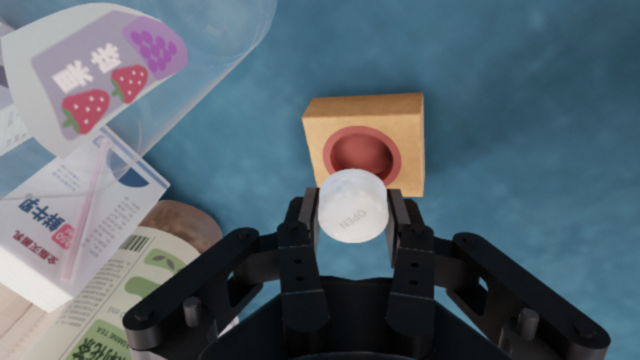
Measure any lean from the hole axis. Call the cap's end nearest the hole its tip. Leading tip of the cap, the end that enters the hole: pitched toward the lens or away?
Away
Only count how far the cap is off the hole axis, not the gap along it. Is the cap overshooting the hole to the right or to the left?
right
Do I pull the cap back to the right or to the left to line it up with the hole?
left
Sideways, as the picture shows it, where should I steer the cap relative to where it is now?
Further left
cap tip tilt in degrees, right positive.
-11
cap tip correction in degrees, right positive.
11
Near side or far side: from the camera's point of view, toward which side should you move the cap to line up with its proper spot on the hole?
Near side
